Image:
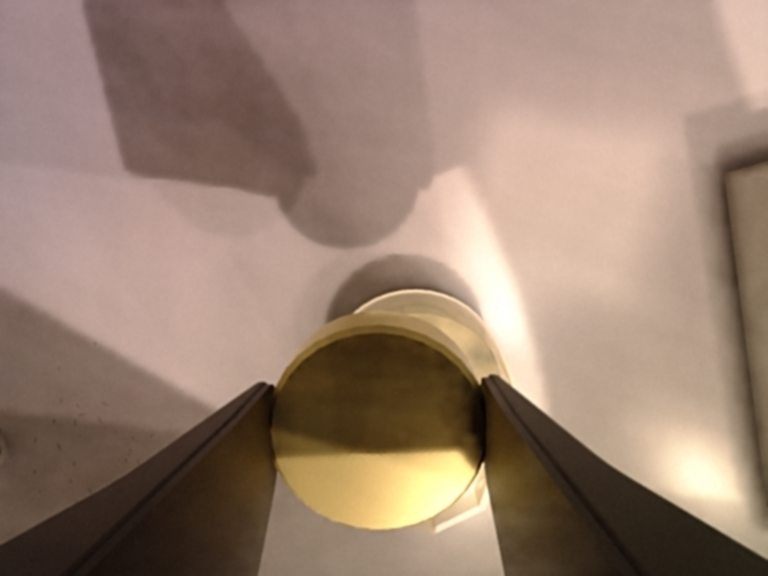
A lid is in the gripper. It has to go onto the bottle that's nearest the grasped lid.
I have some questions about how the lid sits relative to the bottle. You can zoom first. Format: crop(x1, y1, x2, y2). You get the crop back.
crop(130, 136, 570, 576)
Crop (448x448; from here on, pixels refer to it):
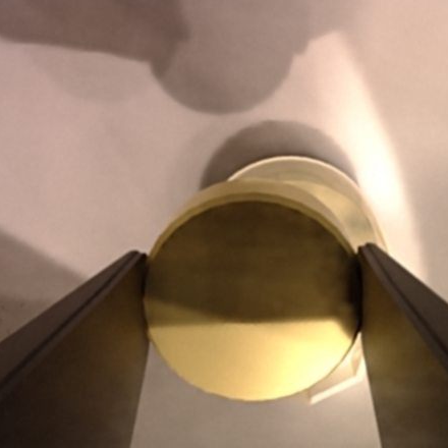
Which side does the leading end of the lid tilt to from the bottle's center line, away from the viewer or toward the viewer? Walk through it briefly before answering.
Leading end at (253, 277)
10 mm back along its center line: (252, 304)
If it were straight, that would be at (252, 308)
The difference has a component of 4.1 px toward the viewer
At about 5.46 px/mm, that's 4.1 / 5.46 = 0.8 mm
Its rear end leans asin(0.8 / 10) = 5° that way, so its leading end points away from the viewer
Answer: away
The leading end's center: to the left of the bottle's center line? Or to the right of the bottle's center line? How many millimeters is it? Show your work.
Leading end at (253, 277), bottle at (299, 338)
Gap along the axis ≈ 4.3 mm
Pushed straight on, it lands at (254, 265)
Its miss has a component of 42.0 px to the left
Scale that way ≈ 5.24 px/mm
Offset = 42.0 / 5.24 = 8.0 mm
Answer: left, 8.0 mm
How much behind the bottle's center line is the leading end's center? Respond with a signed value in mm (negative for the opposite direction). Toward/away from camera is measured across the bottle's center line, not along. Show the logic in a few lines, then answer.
Leading end at (253, 277), bottle at (299, 338)
Gap along the axis ≈ 4.3 mm
Pushed straight on, it lands at (254, 265)
Its miss has a component of 74.7 px toward the viewer
Scale that way ≈ 4.61 px/mm
Offset = 74.7 / 4.61 = 16.2 mm
Answer: -16.2
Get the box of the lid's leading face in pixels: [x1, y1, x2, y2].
[151, 177, 357, 369]
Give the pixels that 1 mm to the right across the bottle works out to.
5.1
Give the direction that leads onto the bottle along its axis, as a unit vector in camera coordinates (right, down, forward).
[0.01, -0.28, 0.96]
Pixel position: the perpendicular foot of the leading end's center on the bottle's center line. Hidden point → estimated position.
(301, 352)
